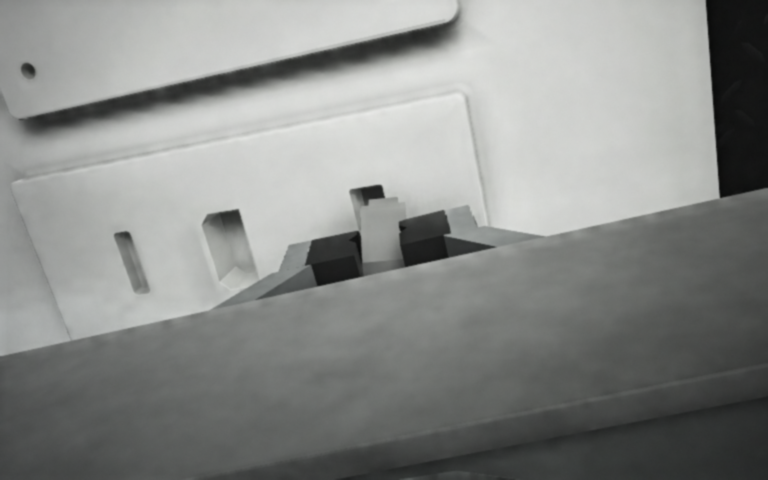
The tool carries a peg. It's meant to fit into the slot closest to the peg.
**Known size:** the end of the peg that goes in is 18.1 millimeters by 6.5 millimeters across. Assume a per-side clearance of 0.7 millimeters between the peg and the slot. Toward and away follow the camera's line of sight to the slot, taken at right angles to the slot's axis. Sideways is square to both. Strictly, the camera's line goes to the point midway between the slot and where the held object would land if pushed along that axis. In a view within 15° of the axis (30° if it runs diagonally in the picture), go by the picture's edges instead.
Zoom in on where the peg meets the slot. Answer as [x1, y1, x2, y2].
[290, 160, 450, 320]
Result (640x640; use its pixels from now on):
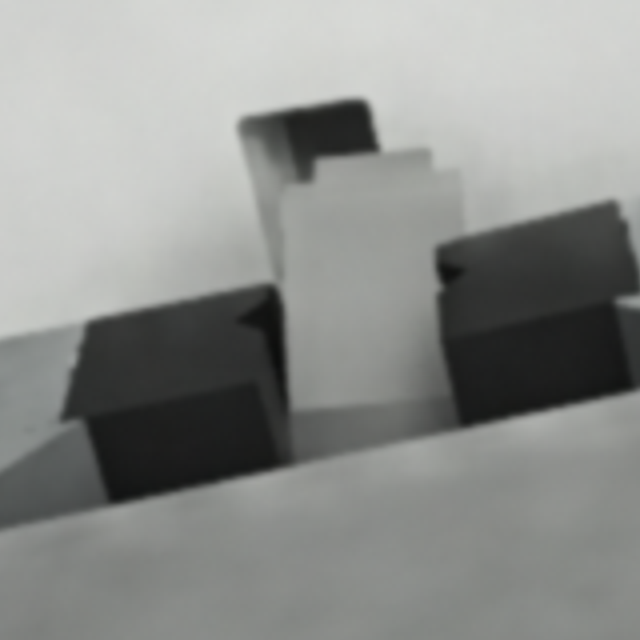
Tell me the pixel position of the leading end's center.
(388, 306)
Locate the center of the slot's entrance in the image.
(340, 279)
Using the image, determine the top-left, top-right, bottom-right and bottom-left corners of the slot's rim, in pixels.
(234, 119), (367, 97), (443, 434), (314, 451)
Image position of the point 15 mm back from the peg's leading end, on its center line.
(390, 408)
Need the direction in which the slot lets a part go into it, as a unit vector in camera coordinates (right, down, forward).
[0.19, -0.34, 0.92]
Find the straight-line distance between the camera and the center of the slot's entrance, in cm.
15.6 cm
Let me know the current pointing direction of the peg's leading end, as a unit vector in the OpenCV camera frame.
[0.00, -0.35, 0.94]
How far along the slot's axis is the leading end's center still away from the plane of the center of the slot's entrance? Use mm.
3.3 mm
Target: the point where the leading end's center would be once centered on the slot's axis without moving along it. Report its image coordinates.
(328, 298)
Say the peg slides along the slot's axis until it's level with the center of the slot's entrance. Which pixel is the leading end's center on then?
(399, 286)
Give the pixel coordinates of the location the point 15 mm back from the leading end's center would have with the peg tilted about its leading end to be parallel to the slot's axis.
(334, 404)
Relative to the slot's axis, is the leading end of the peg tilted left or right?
Left
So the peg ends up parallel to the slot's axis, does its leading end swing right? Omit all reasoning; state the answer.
Yes
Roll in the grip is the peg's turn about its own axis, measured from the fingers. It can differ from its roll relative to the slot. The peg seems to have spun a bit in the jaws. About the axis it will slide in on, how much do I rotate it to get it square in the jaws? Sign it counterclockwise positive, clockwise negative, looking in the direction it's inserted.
7.7°
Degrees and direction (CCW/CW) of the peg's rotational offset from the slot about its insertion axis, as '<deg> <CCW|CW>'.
6.9 CW
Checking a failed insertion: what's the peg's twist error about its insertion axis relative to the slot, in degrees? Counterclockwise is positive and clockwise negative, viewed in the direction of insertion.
-6.9°
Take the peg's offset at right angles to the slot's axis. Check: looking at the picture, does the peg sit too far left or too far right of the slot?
Too far right
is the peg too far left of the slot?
no
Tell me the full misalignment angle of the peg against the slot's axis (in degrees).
11.1°
